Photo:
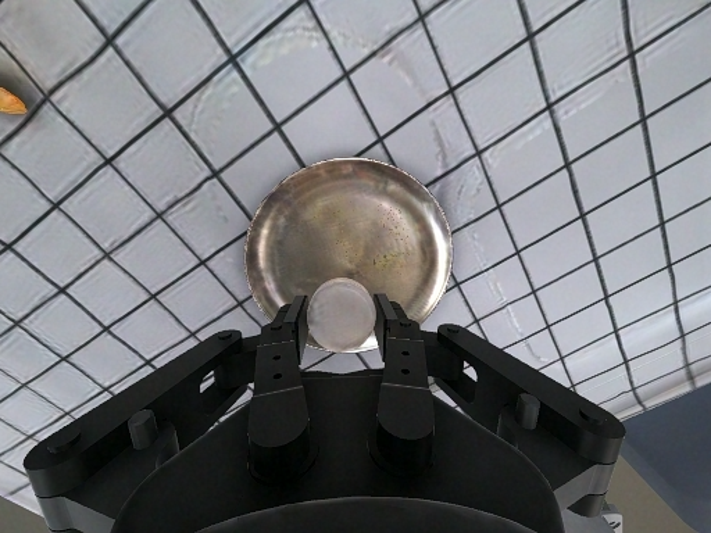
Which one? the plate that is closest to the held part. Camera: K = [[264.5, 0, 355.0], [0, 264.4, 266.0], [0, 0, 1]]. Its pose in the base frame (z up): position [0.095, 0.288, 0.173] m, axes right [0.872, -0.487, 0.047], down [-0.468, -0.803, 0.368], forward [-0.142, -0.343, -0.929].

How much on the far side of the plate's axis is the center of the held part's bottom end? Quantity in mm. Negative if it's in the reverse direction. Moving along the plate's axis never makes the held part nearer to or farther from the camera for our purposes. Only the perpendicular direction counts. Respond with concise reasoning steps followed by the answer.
Leading end at (341, 309), plate at (352, 269)
Gap along the axis ≈ 24.1 mm
Pushed straight in, it lands at (341, 291)
Its miss has a component of 22.0 px further from the camera
Scale that way ≈ 1.34 px/mm
Offset = 22.0 / 1.34 = 16.4 mm
So: +16.4
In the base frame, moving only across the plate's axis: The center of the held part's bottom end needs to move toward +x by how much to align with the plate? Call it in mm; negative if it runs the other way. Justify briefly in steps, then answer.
Move to the right ≈ 7.8 mm, along [0.88, -0.47, 0.00]
Move further from the camera ≈ -16.4 mm, along [-0.47, -0.88, 0.00]
x: 7.8 × 0.88 + -16.4 × -0.47 = 14.6 mm
So: +14.6
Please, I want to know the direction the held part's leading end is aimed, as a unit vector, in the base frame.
[-0.14, -0.24, -0.96]
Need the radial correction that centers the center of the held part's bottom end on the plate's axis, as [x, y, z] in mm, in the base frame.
[14.6, 10.9, 0.0]
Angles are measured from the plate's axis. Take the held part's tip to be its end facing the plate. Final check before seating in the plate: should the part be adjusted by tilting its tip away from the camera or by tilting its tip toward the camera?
It should be adjusted by tilting its tip 16° toward the camera.
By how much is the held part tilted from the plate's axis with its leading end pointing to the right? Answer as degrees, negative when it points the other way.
-1
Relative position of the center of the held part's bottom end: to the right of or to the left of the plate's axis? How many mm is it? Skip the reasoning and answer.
left, 7.8 mm
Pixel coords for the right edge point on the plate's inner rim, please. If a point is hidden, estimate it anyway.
(451, 265)
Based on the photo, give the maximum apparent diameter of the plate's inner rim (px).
202 px
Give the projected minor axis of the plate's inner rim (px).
187 px
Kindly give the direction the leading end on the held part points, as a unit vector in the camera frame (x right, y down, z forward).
[-0.05, -0.10, 0.99]
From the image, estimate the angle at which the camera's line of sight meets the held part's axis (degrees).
15 deg
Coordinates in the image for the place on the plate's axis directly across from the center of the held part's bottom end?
(353, 284)
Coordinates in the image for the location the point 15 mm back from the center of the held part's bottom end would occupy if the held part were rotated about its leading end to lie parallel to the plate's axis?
(341, 323)
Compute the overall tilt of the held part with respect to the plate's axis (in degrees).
16 deg
